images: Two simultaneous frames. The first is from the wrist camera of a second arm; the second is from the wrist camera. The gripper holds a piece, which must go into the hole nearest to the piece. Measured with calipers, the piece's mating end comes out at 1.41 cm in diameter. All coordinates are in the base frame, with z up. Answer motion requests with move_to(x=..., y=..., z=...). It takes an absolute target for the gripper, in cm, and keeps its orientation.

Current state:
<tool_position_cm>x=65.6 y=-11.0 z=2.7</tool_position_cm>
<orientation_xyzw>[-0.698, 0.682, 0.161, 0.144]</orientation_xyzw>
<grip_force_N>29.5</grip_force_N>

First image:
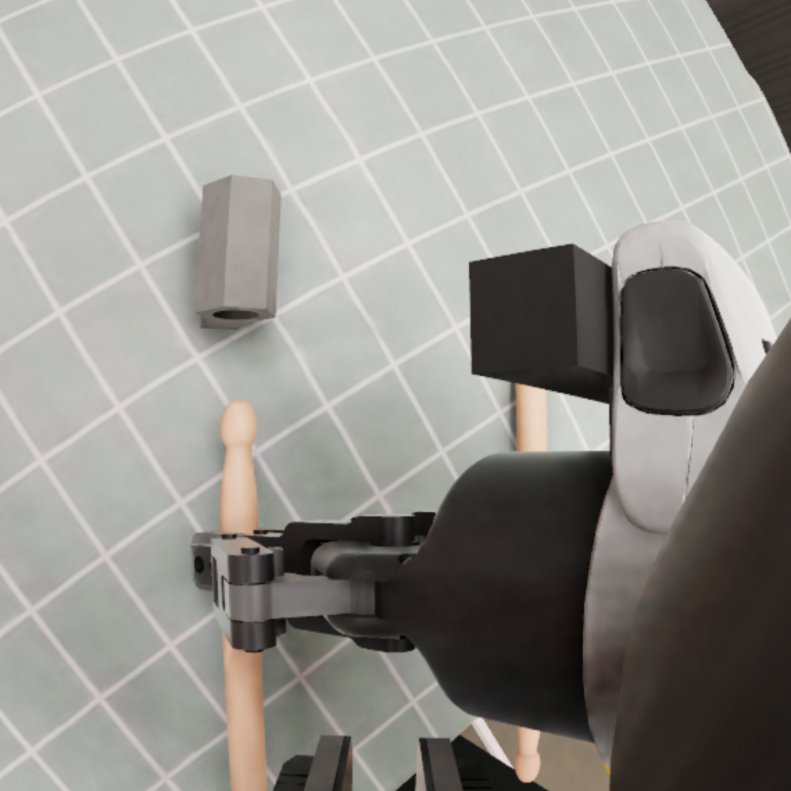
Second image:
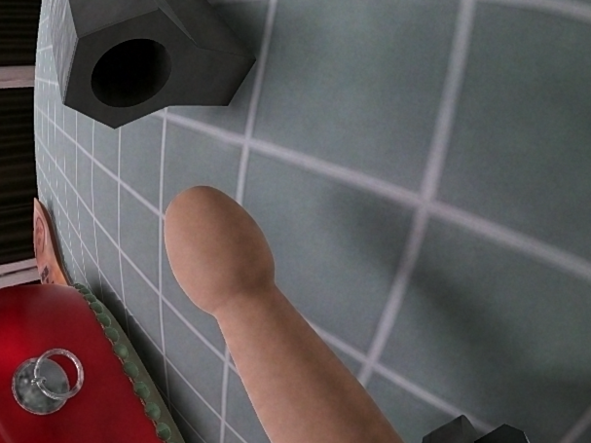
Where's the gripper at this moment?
x=65.6 y=-11.0 z=2.7
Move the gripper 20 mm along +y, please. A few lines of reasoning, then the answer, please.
Now at x=65.6 y=-11.0 z=2.7
Move by x=0.0 y=2.0 z=0.0
x: 65.6 + 0.0 = 65.6
y: -11.0 + 2.0 = -9.0
z: 2.7 + 0.0 = 2.7
=> move_to(x=65.6, y=-9.0, z=2.7)
